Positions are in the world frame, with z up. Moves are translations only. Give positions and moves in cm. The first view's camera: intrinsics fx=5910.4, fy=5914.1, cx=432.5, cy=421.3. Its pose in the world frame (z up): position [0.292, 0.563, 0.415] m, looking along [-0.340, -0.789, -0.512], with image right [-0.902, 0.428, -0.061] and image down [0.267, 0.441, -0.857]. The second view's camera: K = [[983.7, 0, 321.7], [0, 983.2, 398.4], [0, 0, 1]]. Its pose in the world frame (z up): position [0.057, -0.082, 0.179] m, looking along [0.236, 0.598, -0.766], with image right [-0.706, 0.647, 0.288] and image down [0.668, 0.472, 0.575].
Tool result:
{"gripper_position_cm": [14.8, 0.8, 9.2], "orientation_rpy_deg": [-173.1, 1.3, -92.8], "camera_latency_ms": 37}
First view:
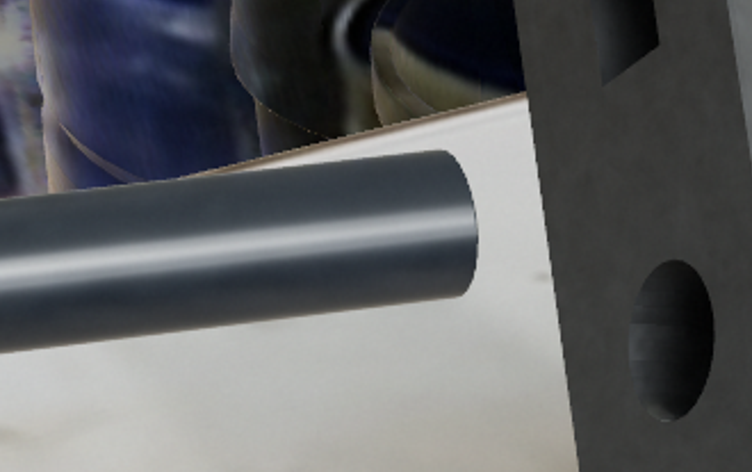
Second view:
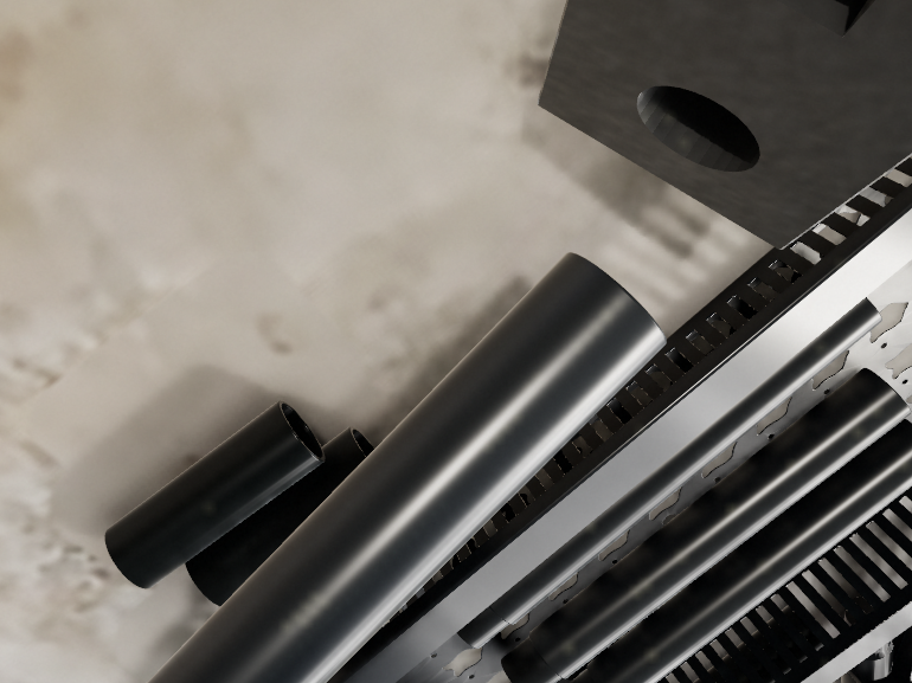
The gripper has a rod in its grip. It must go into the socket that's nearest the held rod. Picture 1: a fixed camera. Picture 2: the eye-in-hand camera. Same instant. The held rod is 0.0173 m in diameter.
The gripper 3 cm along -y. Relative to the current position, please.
[0.0, -3.0, 0.0]
